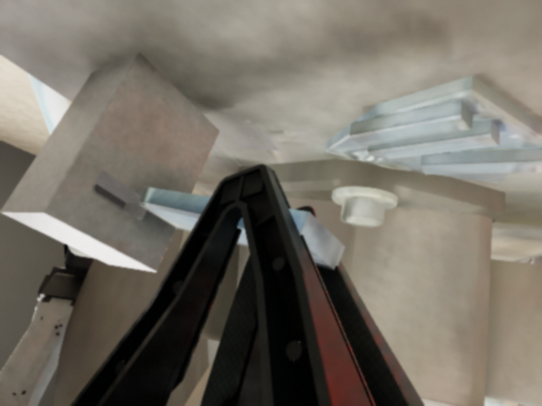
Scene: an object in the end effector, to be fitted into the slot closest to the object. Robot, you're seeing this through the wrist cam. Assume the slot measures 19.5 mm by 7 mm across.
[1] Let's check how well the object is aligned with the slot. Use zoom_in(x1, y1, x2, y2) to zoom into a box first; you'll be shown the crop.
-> zoom_in(60, 100, 290, 330)
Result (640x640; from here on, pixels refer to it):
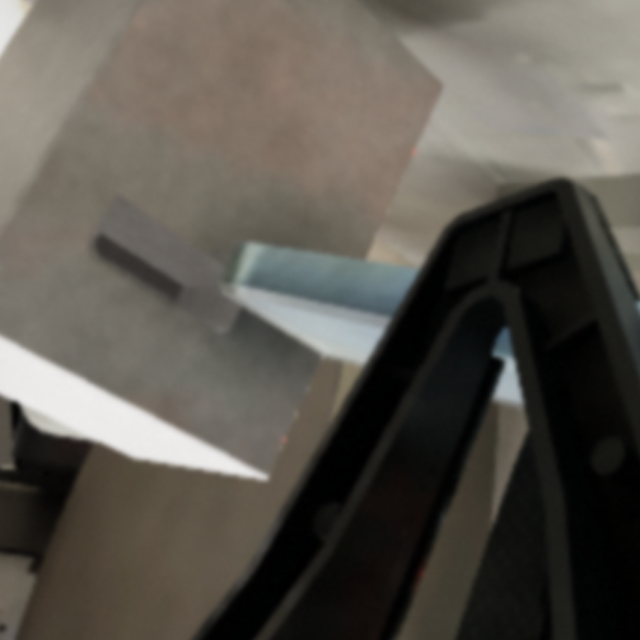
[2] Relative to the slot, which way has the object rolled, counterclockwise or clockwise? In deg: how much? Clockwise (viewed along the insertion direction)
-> counterclockwise, 2°
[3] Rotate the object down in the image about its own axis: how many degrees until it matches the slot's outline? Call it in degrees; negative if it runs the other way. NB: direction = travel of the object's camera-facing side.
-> -2
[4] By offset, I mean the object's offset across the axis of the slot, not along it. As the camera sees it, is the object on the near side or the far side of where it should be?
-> the far side
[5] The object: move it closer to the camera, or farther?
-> Closer
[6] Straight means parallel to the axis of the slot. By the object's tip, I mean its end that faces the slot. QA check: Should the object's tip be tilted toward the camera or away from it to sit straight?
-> The tip should be tilted 2° toward the camera.
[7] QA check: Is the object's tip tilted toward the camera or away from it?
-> The tip is tilted 2° away from the camera.
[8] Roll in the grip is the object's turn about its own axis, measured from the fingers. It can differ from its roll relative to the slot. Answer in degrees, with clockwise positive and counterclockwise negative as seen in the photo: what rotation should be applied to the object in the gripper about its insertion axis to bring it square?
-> -2°
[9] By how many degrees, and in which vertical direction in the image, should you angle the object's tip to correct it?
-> 7° down
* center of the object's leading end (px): (287, 303)
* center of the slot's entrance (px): (174, 268)
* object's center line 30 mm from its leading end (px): (459, 341)
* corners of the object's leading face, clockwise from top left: (240, 240), (352, 316), (330, 360), (213, 288)
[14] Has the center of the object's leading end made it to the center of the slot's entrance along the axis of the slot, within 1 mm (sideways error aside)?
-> no
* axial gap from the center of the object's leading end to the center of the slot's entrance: 3.8 mm
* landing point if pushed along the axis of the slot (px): (267, 303)
